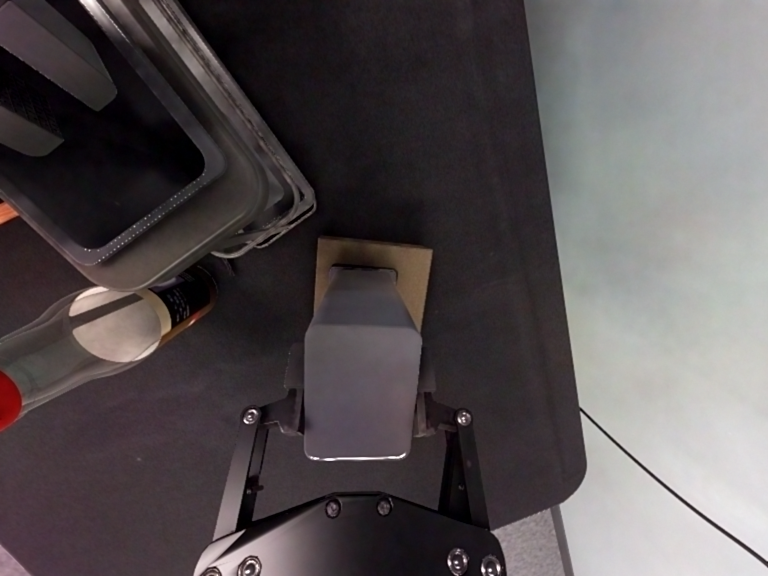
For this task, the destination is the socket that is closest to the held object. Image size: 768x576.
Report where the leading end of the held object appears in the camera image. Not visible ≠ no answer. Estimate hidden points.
(361,307)
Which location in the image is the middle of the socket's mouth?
(361,305)
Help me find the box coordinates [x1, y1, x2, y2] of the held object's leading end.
[327, 266, 396, 346]
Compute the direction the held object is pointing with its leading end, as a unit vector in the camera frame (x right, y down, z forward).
[-0.08, -0.22, 0.97]
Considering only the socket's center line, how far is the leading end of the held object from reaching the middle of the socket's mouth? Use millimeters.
Unclear at this size: about 0 to 24 mm. A closer look would settle it.
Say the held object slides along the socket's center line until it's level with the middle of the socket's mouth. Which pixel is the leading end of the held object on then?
(360,306)
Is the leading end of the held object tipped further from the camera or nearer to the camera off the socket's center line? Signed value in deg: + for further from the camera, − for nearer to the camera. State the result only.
2.1
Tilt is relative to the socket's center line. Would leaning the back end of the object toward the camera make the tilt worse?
Yes
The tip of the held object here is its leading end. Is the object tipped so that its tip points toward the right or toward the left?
Its tip points toward the right.
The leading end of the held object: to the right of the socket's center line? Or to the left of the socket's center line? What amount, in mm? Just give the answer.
Left, 0.7 mm
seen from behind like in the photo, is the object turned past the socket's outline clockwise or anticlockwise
anticlockwise
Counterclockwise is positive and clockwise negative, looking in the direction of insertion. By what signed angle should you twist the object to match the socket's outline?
-2.5°
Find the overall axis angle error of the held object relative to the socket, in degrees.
3.9°
